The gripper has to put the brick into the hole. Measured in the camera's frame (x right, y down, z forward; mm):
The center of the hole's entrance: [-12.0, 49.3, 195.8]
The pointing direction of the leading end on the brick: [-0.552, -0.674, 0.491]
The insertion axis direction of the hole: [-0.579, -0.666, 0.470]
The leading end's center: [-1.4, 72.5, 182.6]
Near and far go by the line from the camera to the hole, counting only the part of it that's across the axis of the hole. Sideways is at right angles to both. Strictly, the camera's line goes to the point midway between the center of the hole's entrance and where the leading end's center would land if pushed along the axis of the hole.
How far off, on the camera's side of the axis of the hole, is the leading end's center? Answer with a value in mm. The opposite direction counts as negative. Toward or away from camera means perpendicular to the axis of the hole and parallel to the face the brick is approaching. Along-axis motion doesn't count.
-1.5
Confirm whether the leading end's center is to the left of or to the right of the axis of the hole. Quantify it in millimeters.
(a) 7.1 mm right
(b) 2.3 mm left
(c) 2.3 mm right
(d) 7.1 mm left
d
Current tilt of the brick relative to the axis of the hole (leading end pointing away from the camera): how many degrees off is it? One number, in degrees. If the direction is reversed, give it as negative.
1
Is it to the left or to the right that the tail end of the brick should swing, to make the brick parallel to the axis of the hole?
right
